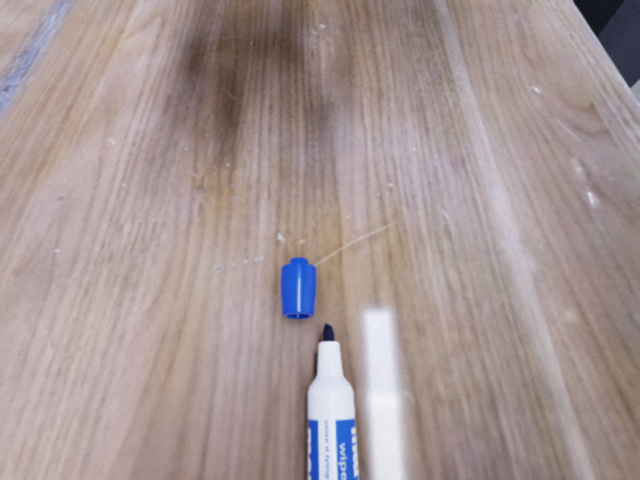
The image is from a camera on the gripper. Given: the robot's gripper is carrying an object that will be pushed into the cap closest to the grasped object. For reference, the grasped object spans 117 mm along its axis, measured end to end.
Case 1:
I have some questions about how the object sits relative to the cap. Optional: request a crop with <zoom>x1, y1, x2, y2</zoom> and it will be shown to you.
<zoom>280, 270, 420, 410</zoom>
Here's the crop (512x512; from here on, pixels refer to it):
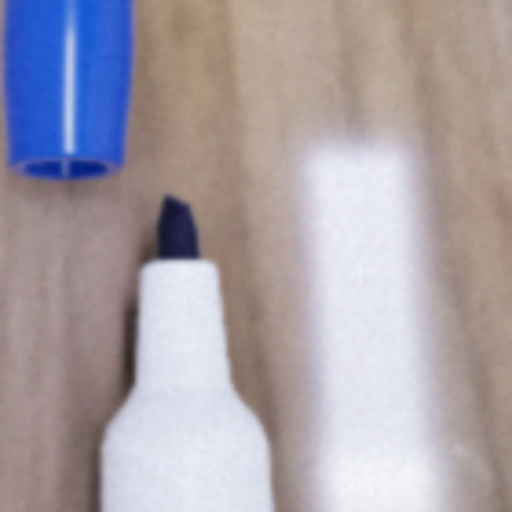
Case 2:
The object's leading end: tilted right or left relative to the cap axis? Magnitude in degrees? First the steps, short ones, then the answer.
Leading end at (171, 191)
20 mm back along its center line: (177, 372)
If it were straight, that would be at (176, 372)
The difference has a component of 0.8 px right
At about 8.9 px/mm, that's 0.8 / 8.9 = 0.1 mm
Its tail end leans asin(0.1 / 20) = 0° that way
=> 0°
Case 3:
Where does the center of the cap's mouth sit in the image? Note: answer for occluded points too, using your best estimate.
(66, 169)
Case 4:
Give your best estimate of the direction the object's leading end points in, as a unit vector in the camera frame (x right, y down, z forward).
[-0.02, -0.89, 0.45]
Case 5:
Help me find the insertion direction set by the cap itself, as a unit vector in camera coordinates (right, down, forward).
[-0.02, -0.90, 0.44]
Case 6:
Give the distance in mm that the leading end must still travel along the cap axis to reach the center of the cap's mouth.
4.6 mm
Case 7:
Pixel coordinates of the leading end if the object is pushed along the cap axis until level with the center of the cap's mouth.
(170, 152)
